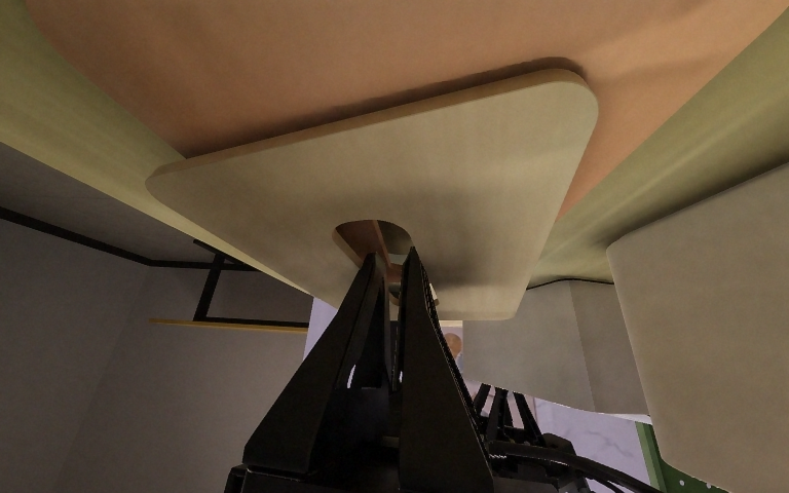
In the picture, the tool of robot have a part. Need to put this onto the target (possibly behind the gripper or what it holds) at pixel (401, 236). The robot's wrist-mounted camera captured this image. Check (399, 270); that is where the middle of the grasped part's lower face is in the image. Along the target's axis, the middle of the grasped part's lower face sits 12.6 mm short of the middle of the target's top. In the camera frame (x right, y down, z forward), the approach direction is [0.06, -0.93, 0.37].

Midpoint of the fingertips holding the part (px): (398, 259)
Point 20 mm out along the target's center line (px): (399, 279)
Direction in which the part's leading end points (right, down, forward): [0.07, -0.87, 0.49]
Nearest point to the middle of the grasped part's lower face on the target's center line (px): (400, 262)
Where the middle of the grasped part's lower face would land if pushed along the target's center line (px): (400, 246)

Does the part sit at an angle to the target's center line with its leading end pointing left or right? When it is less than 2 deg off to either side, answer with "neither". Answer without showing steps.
neither

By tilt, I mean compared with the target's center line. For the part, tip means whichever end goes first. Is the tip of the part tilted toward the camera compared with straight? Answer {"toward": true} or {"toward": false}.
{"toward": false}

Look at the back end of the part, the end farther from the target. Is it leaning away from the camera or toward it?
Toward it

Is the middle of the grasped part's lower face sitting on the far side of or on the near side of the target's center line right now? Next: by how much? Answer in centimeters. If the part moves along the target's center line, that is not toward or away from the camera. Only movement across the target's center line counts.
1.22 cm to the far side

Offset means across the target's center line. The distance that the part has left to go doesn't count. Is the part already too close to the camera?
No

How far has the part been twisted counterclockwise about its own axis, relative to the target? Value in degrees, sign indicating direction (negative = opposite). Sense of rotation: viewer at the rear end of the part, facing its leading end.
12

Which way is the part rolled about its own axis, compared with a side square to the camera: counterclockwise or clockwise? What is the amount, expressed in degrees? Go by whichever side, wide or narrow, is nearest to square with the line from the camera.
17 deg counterclockwise
